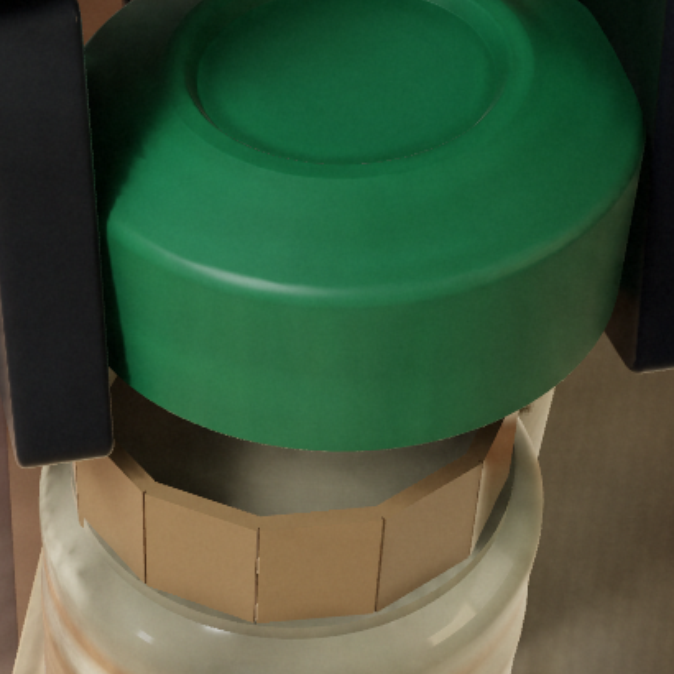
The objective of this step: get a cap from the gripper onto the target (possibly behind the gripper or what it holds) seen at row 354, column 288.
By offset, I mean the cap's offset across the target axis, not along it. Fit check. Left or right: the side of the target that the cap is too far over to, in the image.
Right
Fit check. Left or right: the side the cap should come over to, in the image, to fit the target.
Left
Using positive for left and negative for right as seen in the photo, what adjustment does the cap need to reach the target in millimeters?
+3 mm
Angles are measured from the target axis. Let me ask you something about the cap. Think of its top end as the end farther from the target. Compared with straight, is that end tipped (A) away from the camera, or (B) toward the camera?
A
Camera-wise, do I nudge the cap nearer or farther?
nearer
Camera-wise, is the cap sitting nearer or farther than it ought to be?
farther
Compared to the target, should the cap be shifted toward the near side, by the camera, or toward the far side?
Toward the near side, 2 mm.
